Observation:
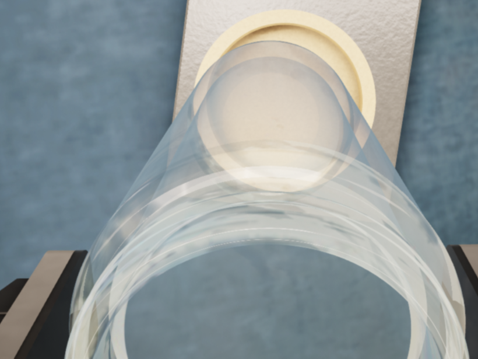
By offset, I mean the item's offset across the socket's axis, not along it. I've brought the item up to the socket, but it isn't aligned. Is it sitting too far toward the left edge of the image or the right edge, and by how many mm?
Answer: The left edge, 6 mm
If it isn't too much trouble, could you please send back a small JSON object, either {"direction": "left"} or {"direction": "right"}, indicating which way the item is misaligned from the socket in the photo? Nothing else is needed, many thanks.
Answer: {"direction": "left"}
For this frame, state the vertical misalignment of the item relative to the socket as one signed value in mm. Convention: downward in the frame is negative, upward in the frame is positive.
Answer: -7 mm
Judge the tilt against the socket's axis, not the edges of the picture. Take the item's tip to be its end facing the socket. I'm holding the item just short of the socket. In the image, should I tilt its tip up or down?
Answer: Down
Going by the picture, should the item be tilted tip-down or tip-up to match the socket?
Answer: tip-down
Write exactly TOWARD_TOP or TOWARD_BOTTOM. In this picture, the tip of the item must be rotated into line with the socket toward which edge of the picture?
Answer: TOWARD_BOTTOM
